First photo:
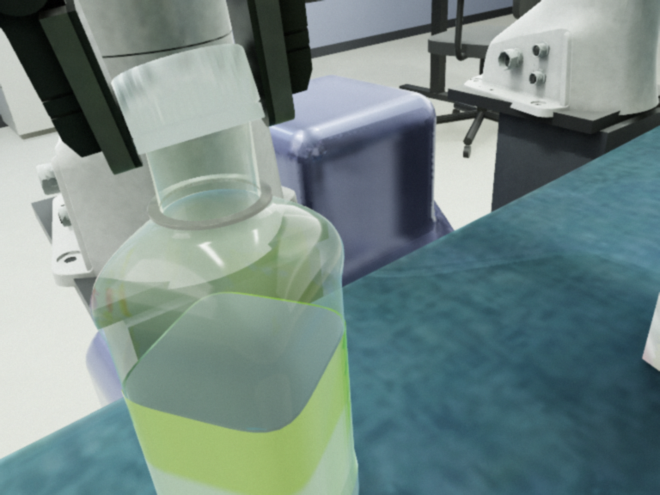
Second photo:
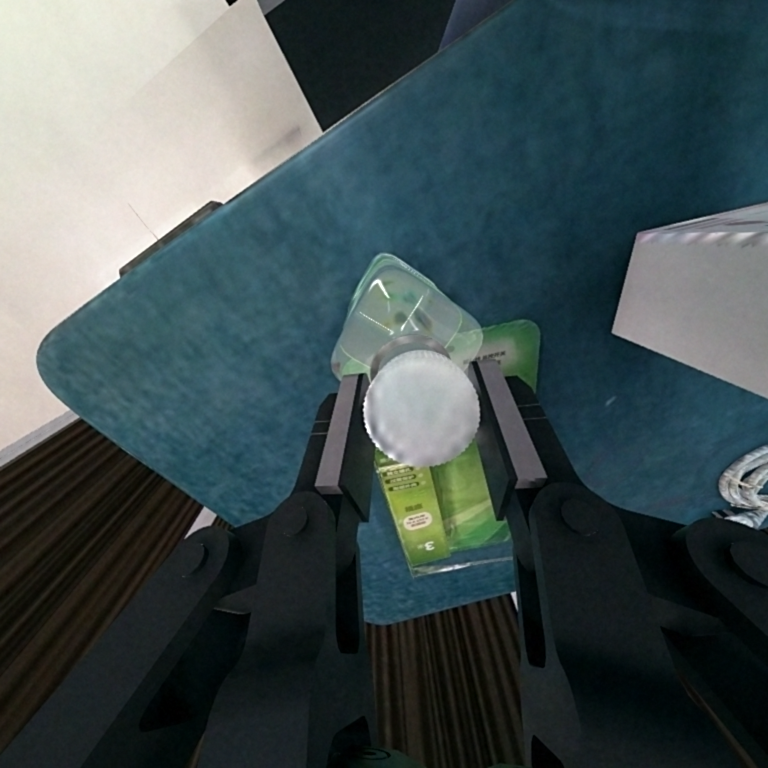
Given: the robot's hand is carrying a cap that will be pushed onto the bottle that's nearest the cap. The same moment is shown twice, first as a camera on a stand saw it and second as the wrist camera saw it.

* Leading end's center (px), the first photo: (202, 135)
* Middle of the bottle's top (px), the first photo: (210, 197)
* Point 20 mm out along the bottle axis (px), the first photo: (195, 121)
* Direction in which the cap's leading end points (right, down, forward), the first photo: [0.28, 0.93, 0.25]
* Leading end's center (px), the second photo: (420, 397)
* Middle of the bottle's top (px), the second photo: (411, 374)
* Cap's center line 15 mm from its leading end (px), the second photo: (420, 413)
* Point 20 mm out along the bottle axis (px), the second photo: (419, 403)
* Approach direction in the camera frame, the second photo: [-0.03, -0.50, 0.87]
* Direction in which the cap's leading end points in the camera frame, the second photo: [0.13, -0.23, 0.96]
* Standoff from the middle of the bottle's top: 16.3 mm
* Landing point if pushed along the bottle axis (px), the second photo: (413, 375)
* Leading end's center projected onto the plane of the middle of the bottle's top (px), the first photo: (213, 197)
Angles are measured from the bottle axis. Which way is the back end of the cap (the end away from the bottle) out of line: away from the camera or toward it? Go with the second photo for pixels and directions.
Toward it
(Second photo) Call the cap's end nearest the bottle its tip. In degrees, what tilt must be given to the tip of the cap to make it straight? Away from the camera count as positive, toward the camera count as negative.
-18°
